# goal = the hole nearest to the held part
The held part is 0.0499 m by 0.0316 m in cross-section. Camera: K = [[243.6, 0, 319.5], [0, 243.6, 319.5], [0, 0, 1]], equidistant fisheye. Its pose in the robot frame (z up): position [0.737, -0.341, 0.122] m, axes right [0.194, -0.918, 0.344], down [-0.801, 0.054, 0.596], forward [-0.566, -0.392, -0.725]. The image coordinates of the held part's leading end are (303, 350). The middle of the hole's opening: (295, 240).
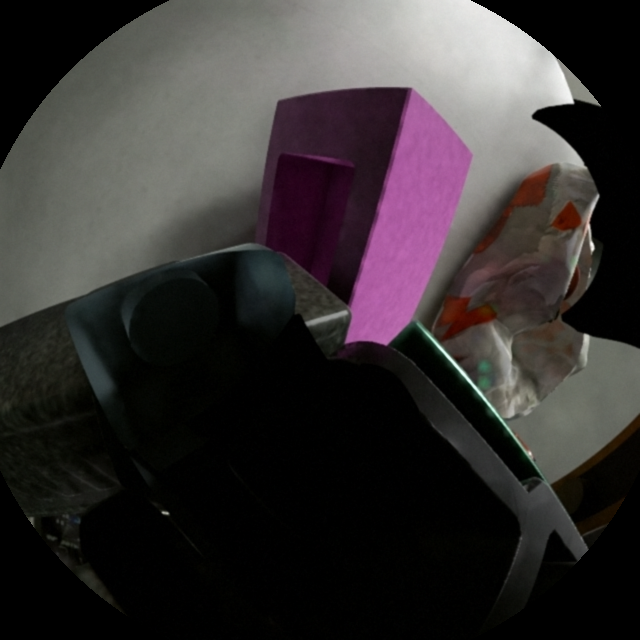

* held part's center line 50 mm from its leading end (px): (131, 406)
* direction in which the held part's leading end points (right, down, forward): [0.82, -0.24, 0.51]
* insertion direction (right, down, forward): [0.74, -0.26, 0.62]
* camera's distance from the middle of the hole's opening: 7.3 cm
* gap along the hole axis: 5.5 mm
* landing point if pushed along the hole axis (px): (318, 344)
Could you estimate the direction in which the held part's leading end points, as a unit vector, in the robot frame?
[0.06, -0.97, -0.23]
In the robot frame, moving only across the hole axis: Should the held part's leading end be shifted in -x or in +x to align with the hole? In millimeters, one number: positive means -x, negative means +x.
-25.9
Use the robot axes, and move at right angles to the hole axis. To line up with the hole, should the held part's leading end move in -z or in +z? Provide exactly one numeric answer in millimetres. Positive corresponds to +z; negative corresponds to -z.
-17.0
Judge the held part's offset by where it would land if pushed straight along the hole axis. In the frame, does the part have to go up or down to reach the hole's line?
It has to go up in the frame.
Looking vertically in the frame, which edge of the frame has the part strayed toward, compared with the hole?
The bottom edge
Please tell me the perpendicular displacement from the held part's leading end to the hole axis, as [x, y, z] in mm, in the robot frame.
[25.9, 6.4, -17.0]
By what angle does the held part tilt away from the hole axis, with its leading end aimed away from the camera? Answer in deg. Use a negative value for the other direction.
-8
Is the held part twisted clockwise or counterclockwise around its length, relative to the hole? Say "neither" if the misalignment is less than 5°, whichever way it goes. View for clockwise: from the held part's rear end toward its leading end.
neither
